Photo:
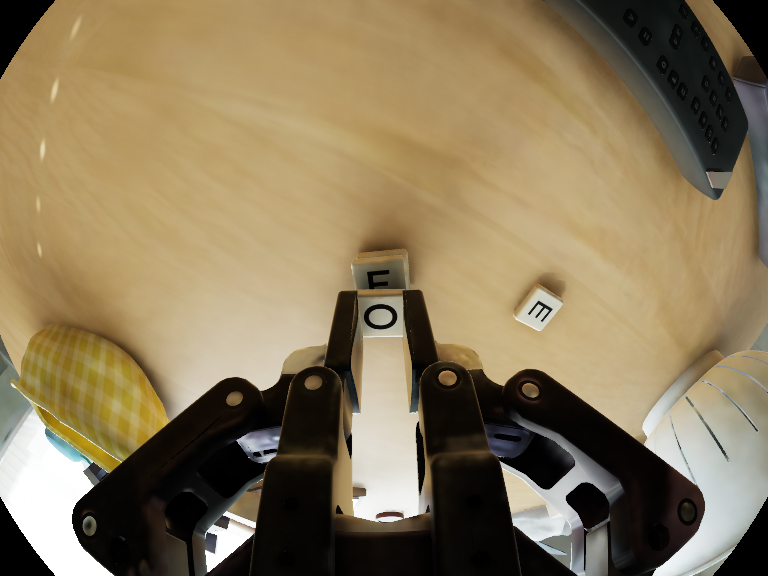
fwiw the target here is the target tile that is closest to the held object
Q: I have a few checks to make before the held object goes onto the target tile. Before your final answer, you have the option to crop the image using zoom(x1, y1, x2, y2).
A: zoom(310, 230, 440, 360)
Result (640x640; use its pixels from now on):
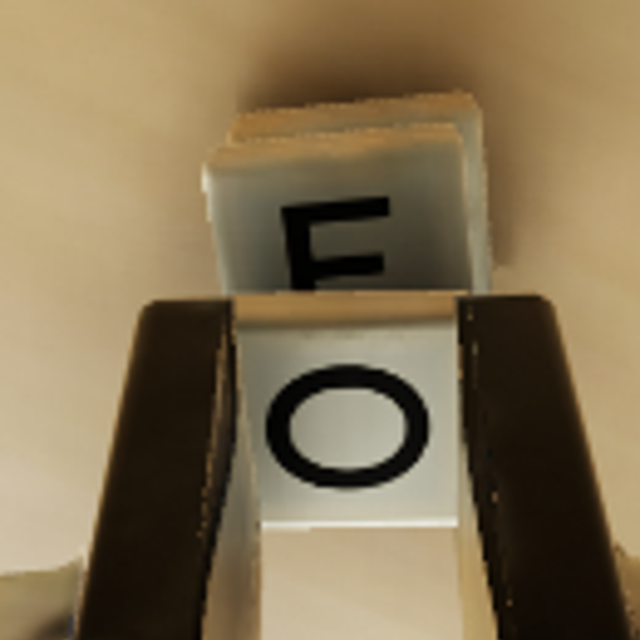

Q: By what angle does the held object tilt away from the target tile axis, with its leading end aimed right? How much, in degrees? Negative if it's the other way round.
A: 0.2

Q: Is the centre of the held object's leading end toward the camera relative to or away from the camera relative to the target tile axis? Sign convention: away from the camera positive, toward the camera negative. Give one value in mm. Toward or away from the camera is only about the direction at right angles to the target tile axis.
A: 8.5

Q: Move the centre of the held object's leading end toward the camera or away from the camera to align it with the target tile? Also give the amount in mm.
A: 8.5 mm toward

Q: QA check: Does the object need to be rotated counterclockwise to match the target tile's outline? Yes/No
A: Yes

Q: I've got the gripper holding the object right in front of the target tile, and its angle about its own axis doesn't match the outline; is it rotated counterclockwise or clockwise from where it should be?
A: It's rotated 5.1° clockwise from where it should be.

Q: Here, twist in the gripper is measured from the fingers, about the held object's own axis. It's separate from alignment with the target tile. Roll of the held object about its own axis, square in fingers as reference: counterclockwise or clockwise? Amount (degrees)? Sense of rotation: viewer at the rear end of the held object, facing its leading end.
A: 1.1° clockwise

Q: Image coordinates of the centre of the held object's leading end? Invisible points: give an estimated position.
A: (348, 398)

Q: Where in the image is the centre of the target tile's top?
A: (345, 268)

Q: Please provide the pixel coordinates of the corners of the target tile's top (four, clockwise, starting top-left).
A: (197, 165), (465, 138), (481, 364), (235, 387)

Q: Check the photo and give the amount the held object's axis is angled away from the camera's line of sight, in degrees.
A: 33.4

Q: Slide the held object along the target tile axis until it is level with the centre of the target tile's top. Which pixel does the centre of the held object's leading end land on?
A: (347, 366)

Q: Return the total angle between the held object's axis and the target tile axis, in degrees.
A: 1.1

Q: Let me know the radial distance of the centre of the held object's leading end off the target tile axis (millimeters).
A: 8.5
